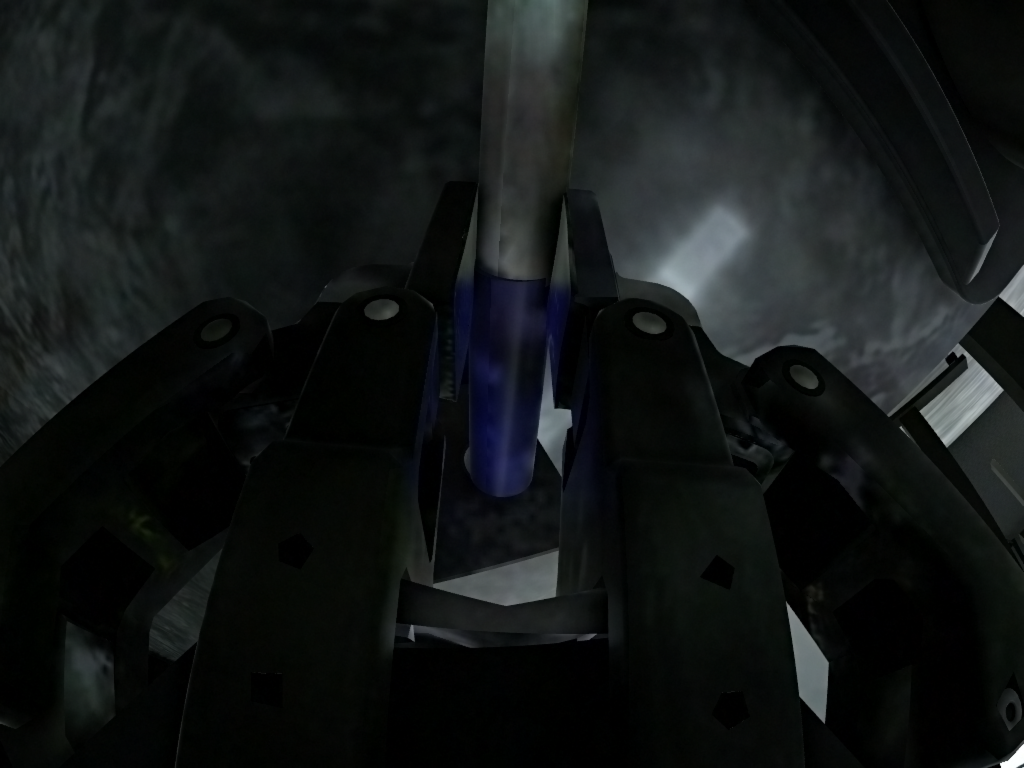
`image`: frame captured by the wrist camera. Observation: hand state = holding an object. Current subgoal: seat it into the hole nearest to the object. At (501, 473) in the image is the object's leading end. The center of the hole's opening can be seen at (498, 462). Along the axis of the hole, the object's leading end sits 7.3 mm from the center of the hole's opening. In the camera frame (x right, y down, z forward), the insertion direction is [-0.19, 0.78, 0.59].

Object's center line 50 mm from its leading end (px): (505, 318)
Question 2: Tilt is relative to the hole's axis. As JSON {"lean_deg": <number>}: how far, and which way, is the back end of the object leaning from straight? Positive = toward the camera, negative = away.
{"lean_deg": 3}
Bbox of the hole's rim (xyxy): [464, 438, 531, 488]
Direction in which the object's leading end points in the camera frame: [-0.03, 0.78, 0.62]
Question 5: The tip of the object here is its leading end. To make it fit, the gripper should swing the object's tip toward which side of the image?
Left
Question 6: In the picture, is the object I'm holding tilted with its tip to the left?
No
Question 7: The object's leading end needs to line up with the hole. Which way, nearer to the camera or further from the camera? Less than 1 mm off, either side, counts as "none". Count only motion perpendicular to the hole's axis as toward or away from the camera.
Further
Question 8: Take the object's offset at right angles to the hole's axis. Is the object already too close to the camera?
Yes
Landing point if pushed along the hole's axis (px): (496, 489)
